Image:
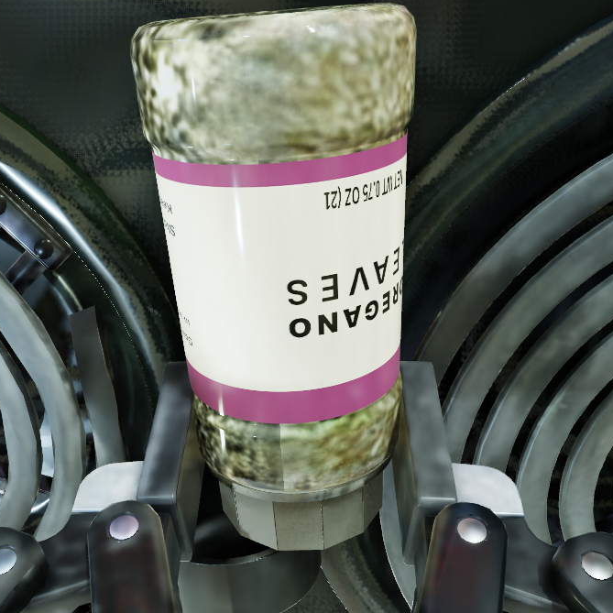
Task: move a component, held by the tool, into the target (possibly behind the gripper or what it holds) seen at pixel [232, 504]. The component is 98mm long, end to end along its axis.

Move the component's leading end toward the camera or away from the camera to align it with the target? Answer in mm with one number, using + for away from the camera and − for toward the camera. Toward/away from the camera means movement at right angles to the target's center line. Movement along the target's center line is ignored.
7.2

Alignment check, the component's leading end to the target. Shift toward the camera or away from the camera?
away

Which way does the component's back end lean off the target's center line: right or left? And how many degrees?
0 degrees

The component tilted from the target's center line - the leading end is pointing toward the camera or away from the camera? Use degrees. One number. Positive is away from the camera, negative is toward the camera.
4
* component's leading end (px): [302, 494]
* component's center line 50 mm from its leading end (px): [289, 298]
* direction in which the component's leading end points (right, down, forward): [0.07, 0.84, 0.53]
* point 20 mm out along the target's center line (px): [223, 436]
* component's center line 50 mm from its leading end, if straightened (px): [288, 292]
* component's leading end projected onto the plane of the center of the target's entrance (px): [303, 515]
